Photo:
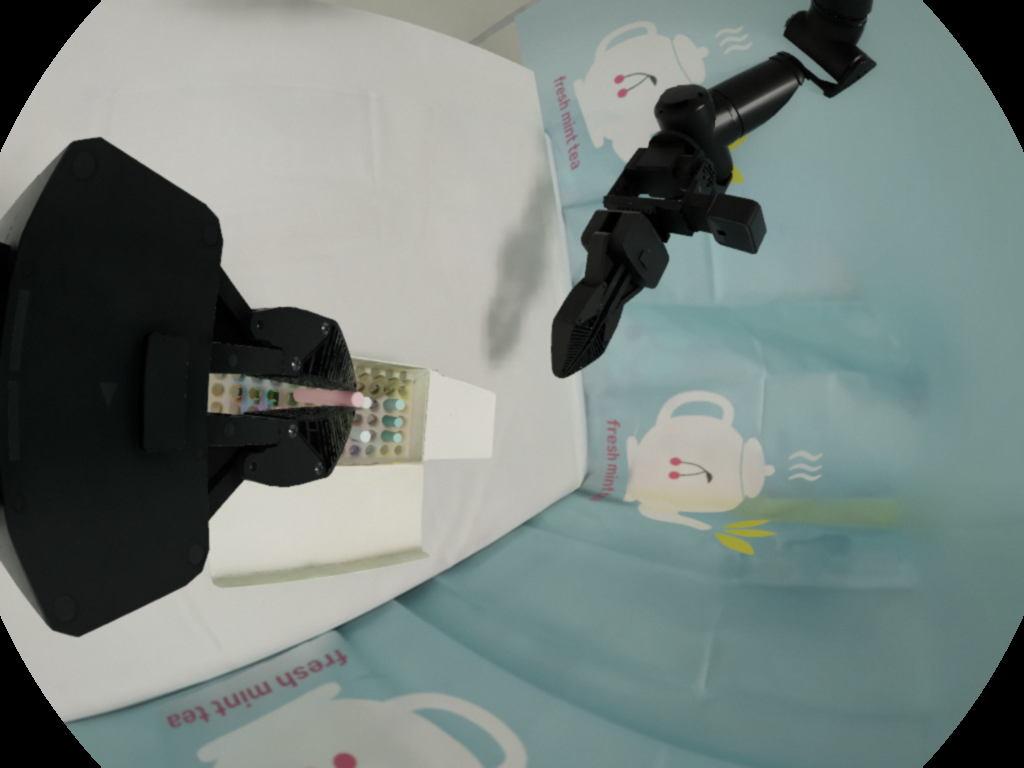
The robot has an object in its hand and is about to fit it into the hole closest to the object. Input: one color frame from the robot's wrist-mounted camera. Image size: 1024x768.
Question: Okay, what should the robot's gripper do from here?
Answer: Swing the object's rear end 9° left, pivoting on its leading end. Shift the object 2.3 mm right and 2.1 mm down in the image. Then guide it straight in.
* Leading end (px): (299, 395)
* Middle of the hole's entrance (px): (291, 397)
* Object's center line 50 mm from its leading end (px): (337, 398)
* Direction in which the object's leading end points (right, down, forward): [-0.84, -0.01, 0.55]
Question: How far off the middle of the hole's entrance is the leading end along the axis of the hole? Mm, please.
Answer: Can't tell exactly when looking along the axis: about 7 to 37 mm. A look from the side would settle it.
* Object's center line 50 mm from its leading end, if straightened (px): (324, 397)
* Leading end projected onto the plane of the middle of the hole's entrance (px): (288, 394)
